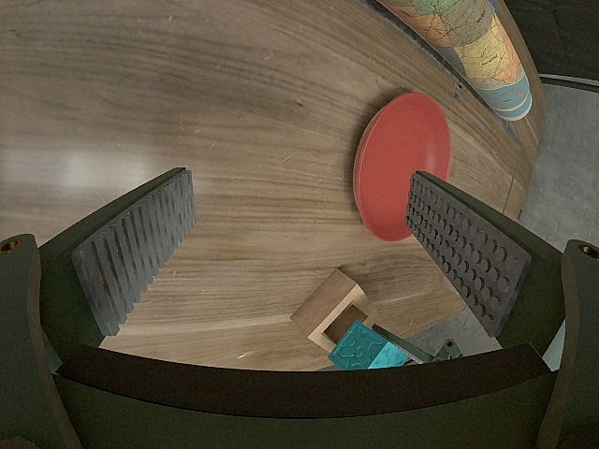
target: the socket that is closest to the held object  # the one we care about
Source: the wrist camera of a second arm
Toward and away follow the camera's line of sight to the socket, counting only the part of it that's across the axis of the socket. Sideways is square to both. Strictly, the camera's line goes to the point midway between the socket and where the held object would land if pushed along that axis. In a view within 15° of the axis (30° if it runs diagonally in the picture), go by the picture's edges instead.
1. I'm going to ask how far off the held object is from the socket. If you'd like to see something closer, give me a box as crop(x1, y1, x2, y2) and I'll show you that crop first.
crop(270, 240, 420, 390)
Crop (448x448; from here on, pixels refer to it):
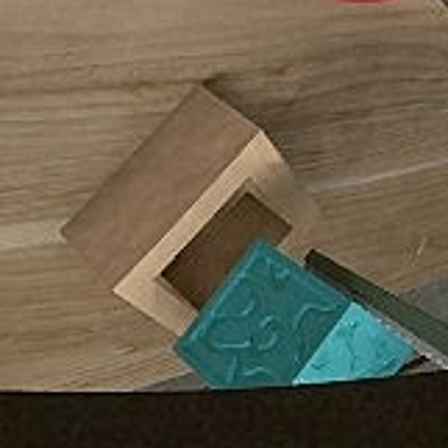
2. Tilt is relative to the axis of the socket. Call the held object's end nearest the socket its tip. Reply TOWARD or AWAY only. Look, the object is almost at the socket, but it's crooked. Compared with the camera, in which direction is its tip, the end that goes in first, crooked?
AWAY
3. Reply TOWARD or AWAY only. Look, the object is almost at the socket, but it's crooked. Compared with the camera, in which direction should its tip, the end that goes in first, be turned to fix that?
TOWARD
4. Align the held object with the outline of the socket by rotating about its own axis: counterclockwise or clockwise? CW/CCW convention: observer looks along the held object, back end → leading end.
Clockwise
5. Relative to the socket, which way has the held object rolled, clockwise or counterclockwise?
Counterclockwise
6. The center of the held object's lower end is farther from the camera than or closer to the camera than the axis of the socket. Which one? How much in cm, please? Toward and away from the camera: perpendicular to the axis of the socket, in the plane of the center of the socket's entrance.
0.16 cm closer
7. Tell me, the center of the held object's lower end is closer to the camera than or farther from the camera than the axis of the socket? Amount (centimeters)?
0.16 cm closer
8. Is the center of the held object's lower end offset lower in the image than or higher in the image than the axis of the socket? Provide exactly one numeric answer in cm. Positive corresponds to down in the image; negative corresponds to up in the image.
1.22
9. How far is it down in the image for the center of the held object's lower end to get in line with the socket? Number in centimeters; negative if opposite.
-1.22
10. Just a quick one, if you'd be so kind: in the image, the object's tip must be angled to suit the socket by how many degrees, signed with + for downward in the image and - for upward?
-3.2°
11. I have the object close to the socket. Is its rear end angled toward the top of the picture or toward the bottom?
Top
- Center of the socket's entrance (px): [228, 253]
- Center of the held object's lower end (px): [251, 317]
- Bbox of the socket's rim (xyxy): [152, 174, 294, 321]
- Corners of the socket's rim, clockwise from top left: [249, 174], [294, 227], [208, 321], [152, 280]
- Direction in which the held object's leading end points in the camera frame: [-0.46, -0.17, 0.87]
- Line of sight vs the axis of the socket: 58.9°
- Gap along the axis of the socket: 2.80 cm
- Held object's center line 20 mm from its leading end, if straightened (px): [287, 349]
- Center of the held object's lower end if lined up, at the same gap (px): [275, 294]
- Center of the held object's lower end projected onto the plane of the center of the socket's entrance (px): [205, 274]
